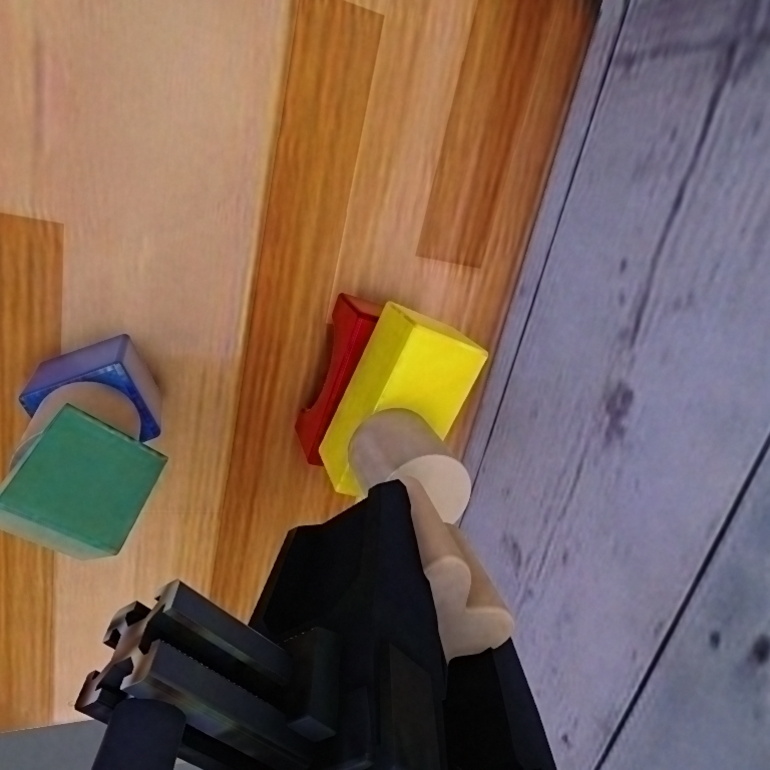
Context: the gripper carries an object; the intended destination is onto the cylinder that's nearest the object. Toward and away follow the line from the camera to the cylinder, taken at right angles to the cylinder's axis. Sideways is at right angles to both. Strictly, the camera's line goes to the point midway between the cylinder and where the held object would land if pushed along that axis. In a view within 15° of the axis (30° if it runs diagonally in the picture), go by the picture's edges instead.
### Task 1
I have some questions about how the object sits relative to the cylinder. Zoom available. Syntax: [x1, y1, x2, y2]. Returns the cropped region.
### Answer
[110, 290, 580, 760]
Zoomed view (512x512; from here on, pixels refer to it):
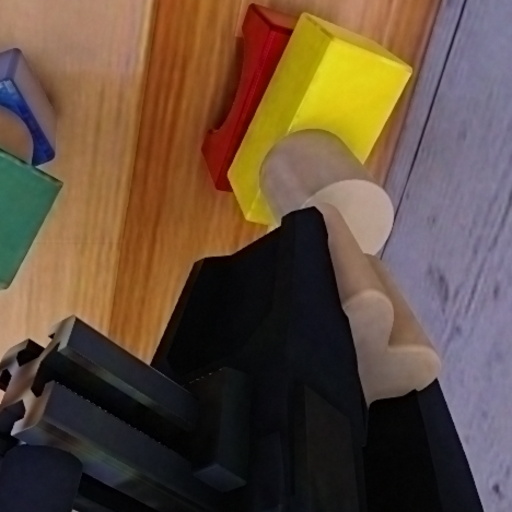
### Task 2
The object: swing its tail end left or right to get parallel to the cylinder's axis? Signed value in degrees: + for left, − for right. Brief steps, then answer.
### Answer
Leading end at (306, 276)
10 mm back along its center line: (321, 312)
If it were straight, that would be at (325, 312)
The difference has a component of 2.9 px left
At about 5.65 px/mm, that's 2.9 / 5.65 = 0.5 mm
Its tail end leans asin(0.5 / 10) = 3° that way, so its leading end points right
So: -3
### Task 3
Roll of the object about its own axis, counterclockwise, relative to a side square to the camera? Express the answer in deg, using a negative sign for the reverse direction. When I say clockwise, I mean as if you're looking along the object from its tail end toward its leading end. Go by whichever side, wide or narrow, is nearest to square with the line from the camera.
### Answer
+18
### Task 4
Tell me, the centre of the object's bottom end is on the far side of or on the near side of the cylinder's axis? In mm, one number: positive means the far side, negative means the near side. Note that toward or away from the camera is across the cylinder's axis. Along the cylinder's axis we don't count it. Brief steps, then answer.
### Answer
Leading end at (306, 276), cylinder at (343, 229)
Gap along the axis ≈ 26.8 mm
Pushed straight on, it lands at (269, 202)
Its miss has a component of 61.5 px to the near side
Scale that way ≈ 3.24 px/mm
Offset = 61.5 / 3.24 = 19.0 mm
So: -19.0
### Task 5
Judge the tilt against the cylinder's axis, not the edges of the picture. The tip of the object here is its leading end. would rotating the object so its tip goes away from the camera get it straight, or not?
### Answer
no
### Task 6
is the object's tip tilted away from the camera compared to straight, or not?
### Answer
yes
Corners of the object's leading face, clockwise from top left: (211, 281), (324, 194), (393, 272), (291, 350)
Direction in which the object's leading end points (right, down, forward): [-0.26, -0.39, 0.88]
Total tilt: 4°
